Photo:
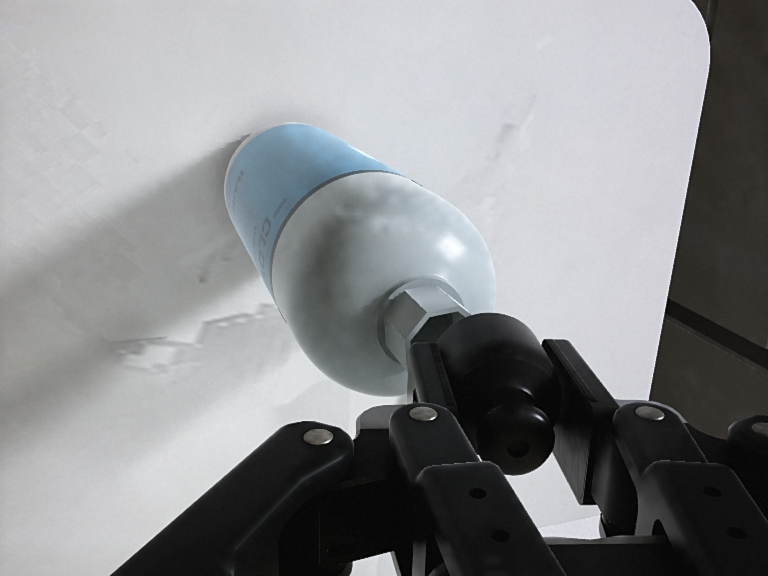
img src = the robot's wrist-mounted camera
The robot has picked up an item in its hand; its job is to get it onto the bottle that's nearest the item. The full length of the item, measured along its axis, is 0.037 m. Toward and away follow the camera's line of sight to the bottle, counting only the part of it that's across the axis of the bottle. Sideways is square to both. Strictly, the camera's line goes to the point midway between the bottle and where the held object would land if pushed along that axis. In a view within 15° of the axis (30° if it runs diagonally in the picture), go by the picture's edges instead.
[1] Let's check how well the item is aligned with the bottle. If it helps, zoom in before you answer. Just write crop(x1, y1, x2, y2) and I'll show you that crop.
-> crop(370, 200, 670, 500)
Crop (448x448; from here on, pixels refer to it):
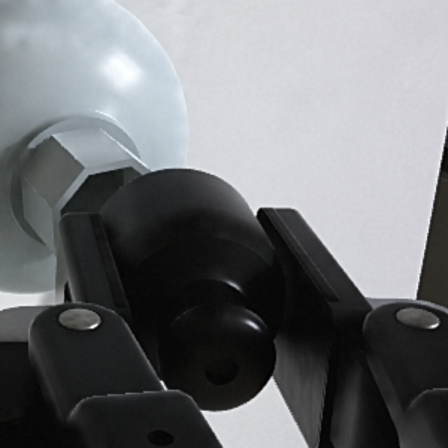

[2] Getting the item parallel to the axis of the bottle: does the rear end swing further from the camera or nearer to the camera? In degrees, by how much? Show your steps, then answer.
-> Leading end at [171, 243]
30 mm back along its center line: [210, 343]
If it were straight, that would be at [268, 335]
The difference has a component of 29.4 px nearer to the camera
At about 5.52 px/mm, that's 29.4 / 5.52 = 5.3 mm
Its rear end leans asin(5.3 / 30) = 10° that way, so its leading end points further from the camera
=> further, 10°

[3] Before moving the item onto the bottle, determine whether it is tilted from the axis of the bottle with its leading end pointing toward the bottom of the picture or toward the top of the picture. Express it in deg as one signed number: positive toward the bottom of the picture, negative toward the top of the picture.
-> -12

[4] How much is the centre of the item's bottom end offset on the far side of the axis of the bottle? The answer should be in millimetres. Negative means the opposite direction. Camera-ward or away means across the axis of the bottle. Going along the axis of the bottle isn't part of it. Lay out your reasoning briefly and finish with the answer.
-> Leading end at [171, 243], bottle at [112, 220]
Gap along the axis ≈ 8.9 mm
Pushed straight on, it lands at [147, 220]
Its miss has a component of 25.8 px further from the camera
Scale that way ≈ 4.9 px/mm
Offset = 25.8 / 4.9 = 5.3 mm
=> 5.3
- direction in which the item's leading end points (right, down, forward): [-0.05, -0.36, 0.93]
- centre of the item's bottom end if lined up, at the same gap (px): [134, 242]
